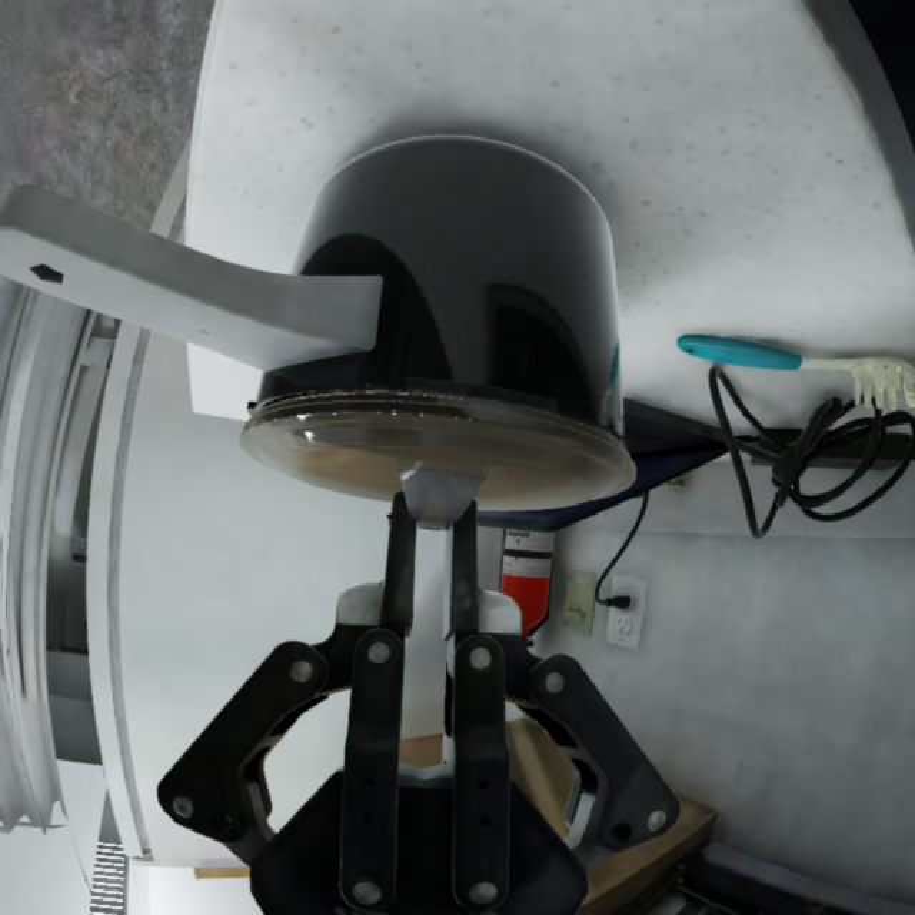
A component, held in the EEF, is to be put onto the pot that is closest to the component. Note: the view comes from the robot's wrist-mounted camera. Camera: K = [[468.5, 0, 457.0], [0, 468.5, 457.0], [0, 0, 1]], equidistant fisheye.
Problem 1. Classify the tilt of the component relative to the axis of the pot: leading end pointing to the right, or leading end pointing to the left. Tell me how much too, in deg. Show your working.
Leading end at (437, 460)
20 mm back along its center line: (430, 528)
If it were straight, that would be at (430, 528)
The difference has a component of 0.5 px to the right
At about 3.47 px/mm, that's 0.5 / 3.47 = 0.1 mm
Its back end leans asin(0.1 / 20) = 0° that way
Answer: 0 degrees
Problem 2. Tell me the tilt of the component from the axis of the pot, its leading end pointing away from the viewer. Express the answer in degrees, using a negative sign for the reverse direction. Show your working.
If it were straight, the component would be seen about 83° from end-on
It's seen about 77° from end-on
Its back end leans 83 - 77 = 6° toward the viewer, so its leading end points away from the viewer
Answer: 6
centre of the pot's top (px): (437, 440)
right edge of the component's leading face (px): (615, 476)
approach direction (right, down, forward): [0.09, -0.99, 0.13]
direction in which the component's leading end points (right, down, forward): [0.08, -0.97, 0.23]
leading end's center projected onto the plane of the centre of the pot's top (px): (439, 436)
